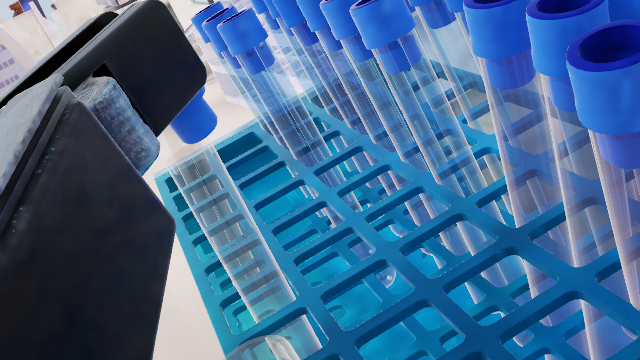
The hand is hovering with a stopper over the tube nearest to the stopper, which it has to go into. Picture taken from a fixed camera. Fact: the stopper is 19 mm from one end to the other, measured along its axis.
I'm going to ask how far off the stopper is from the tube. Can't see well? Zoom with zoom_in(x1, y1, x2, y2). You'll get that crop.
zoom_in(110, 60, 260, 210)
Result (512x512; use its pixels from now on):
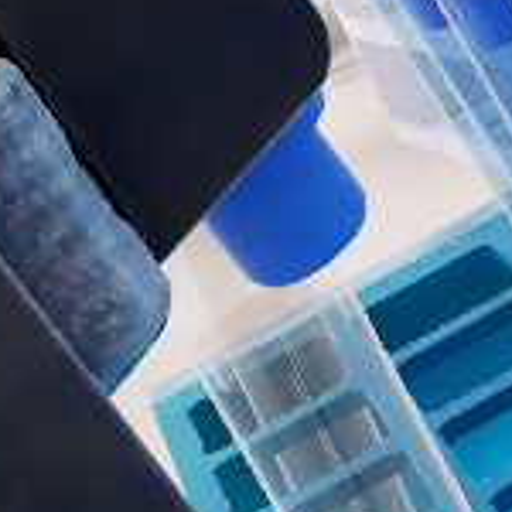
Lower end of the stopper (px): [313, 243]
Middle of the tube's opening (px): [264, 314]
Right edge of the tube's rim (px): [330, 278]
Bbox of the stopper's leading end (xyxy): [252, 193, 374, 294]
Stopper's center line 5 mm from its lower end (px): [269, 188]
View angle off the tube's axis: 73.4 deg
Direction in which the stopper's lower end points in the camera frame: [0.50, 0.70, 0.51]
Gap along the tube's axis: 2.3 mm
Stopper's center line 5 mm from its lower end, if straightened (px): [278, 179]
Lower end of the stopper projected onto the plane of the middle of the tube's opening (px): [329, 272]
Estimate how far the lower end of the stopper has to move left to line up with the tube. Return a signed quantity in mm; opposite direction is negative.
5.1
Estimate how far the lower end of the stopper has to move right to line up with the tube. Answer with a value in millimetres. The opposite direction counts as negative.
-5.1
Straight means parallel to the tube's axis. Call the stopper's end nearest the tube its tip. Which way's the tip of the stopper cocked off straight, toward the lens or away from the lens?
Away
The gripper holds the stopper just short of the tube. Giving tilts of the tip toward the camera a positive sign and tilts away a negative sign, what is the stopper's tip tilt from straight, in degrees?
-6.9°
